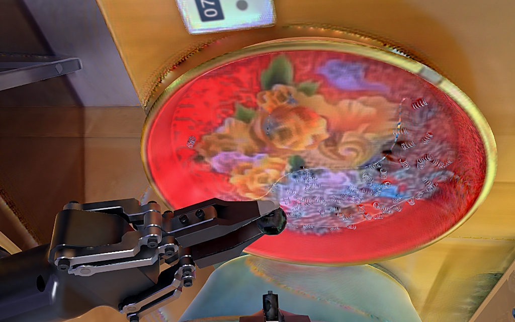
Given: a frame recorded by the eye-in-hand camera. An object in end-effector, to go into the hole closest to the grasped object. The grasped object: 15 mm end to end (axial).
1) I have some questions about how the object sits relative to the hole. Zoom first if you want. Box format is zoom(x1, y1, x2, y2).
zoom(210, 152, 380, 322)
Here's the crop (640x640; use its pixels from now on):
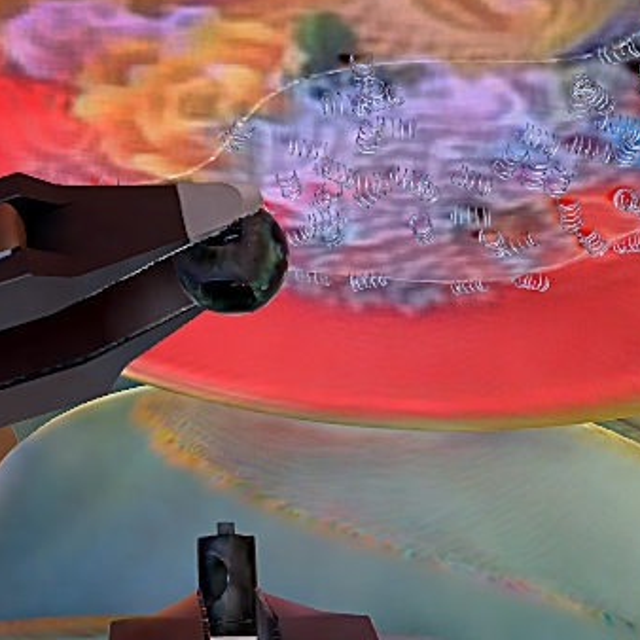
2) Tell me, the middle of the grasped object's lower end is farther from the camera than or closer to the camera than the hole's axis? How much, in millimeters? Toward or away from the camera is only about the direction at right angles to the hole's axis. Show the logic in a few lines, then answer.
Leading end at x=225, y=523, hole at x=227, y=295
Gap along the axis ≈ 35.2 mm
Pushed straight in, it lands at x=249, y=305
Its miss has a component of 6.9 px farther from the camera
Scale that way ≈ 3.29 px/mm
Offset = 6.9 / 3.29 = 2.1 mm
Answer: farther, 2.1 mm
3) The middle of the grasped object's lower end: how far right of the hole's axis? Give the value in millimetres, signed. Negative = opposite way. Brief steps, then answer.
Leading end at x=225, y=523, hole at x=227, y=295
Gap along the axis ≈ 35.2 mm
Pushed straight in, it lands at x=249, y=305
Its miss has a component of 23.4 px right
Scale that way ≈ 6.48 px/mm
Offset = 23.4 / 6.48 = 3.6 mm
Answer: +3.6
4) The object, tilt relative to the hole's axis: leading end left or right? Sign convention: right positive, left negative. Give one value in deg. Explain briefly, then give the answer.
Leading end at x=225, y=523
10 mm back along its center line: x=228, y=598
If it were straight, that would be at x=217, y=593
The difference has a component of 11.2 px right
At about 7.28 px/mm, that's 11.2 / 7.28 = 1.5 mm
Its tail end leans asin(1.5 / 10) = 9° that way, so its leading end points left
Answer: -9
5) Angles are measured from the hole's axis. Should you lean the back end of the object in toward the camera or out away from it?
toward
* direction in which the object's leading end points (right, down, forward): [-0.03, -0.90, 0.43]
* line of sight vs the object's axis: 82°
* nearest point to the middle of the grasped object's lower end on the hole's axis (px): x=200, y=513
